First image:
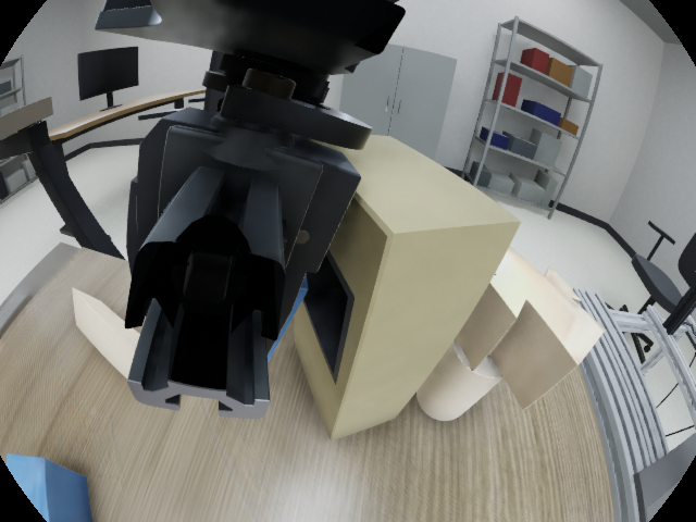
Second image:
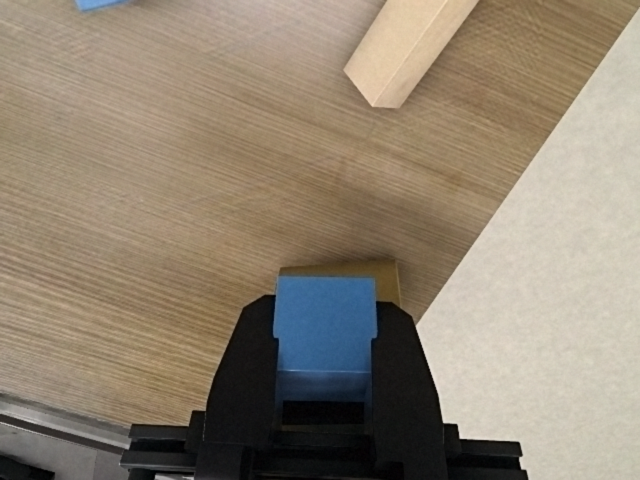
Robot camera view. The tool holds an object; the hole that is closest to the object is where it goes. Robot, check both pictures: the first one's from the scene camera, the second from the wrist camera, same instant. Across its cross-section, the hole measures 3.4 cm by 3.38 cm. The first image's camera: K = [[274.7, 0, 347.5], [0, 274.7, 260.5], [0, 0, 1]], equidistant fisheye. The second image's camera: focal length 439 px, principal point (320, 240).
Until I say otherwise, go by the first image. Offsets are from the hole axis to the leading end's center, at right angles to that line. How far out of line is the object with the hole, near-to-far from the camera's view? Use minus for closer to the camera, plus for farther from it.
+2.3 mm
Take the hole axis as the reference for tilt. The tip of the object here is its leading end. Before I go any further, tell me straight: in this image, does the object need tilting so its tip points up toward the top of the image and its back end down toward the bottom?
Yes
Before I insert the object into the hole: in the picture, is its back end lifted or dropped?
Lifted
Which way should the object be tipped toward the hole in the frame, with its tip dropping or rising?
rising
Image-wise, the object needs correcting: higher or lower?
Lower
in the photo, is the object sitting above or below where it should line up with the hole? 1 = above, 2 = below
1
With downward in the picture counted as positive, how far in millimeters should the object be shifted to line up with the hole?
+2.8 mm
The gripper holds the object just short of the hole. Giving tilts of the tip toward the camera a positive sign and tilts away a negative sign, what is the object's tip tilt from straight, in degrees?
-10.5°
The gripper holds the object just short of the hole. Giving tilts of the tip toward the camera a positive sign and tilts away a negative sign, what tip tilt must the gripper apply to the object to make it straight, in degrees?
+10.5°
